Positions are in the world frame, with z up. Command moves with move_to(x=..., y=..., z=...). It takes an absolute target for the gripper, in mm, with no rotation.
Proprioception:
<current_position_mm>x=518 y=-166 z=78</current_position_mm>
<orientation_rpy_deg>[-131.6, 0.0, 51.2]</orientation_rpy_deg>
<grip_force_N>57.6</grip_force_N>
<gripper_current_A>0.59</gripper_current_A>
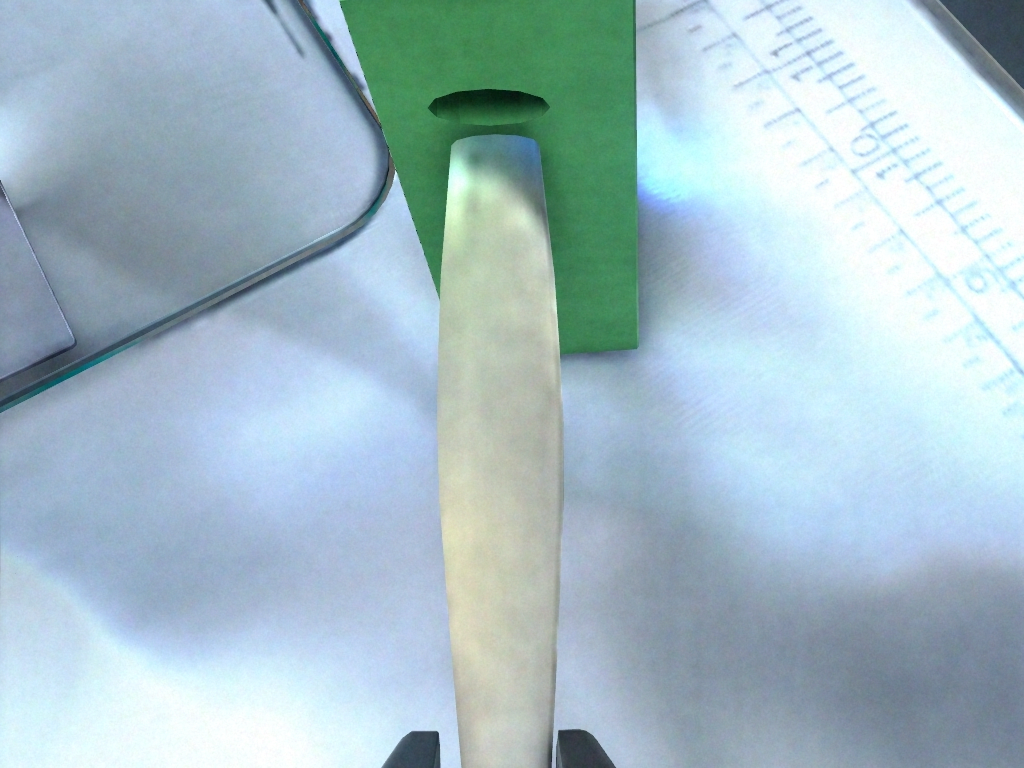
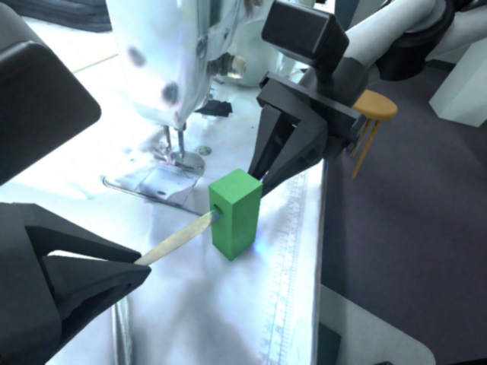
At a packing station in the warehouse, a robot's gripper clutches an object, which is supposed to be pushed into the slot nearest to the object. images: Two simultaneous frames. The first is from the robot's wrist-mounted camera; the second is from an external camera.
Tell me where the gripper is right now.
x=518 y=-166 z=78
